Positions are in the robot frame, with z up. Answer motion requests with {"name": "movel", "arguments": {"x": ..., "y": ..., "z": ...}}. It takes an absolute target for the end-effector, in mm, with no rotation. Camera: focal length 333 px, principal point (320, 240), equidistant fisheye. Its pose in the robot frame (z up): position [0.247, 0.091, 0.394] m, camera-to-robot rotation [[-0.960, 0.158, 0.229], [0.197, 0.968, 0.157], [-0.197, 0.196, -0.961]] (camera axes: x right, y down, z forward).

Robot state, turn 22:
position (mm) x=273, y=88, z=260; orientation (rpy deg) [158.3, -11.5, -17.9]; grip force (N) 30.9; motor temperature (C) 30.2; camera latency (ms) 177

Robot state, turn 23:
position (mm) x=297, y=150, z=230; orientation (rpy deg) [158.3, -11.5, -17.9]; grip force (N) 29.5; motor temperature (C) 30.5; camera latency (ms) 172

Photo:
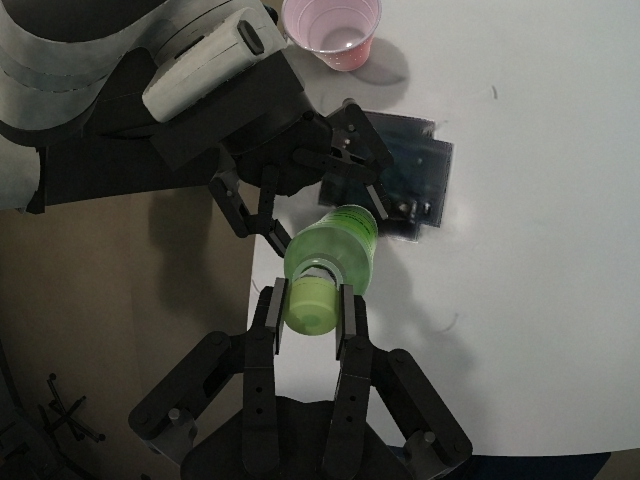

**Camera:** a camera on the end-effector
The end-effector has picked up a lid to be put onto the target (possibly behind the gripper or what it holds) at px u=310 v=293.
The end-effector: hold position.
{"name": "movel", "arguments": {"x": 297, "y": 150, "z": 230}}

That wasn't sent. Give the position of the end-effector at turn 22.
x=273, y=88, z=260

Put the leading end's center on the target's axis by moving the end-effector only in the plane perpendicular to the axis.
{"name": "movel", "arguments": {"x": 300, "y": 151, "z": 230}}
